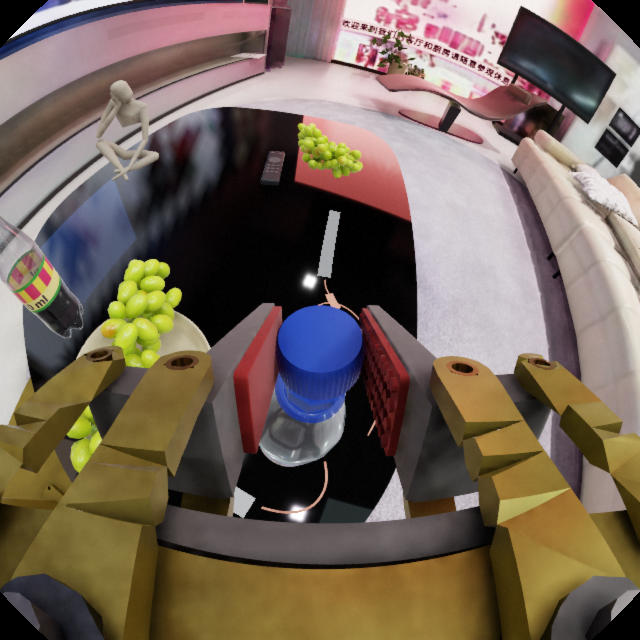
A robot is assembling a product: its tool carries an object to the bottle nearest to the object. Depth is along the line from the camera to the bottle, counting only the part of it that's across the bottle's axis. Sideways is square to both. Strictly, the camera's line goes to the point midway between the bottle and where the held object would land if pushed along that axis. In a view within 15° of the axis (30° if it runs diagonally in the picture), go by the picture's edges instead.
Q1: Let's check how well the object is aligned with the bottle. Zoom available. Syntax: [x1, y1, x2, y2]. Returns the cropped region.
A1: [260, 310, 380, 430]
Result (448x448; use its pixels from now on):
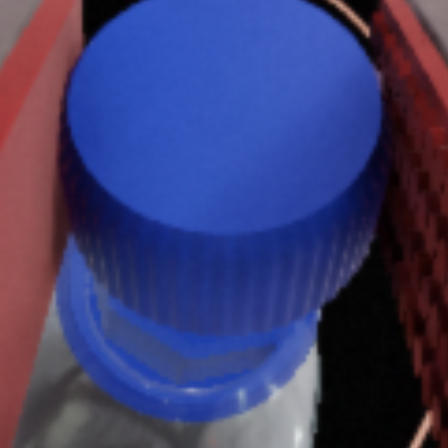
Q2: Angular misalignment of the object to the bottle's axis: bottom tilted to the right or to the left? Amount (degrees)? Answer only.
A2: Right, 11 deg
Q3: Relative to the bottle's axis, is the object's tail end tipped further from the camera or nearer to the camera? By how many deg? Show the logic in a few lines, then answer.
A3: Bottom at [223, 196]
10 mm back along its center line: [224, 137]
If it were straight, that would be at [240, 155]
The difference has a component of 11.1 px further from the camera
At about 9.98 px/mm, that's 11.1 / 9.98 = 1.1 mm
Its tail end leans asin(1.1 / 10) = 6° that way, so its bottom points nearer to the camera
Final answer: Further, 6 deg
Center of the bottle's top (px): [209, 246]
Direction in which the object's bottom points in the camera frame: [-0.01, 0.65, 0.76]
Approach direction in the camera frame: [-0.15, 0.50, 0.85]
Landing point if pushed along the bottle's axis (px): [208, 230]
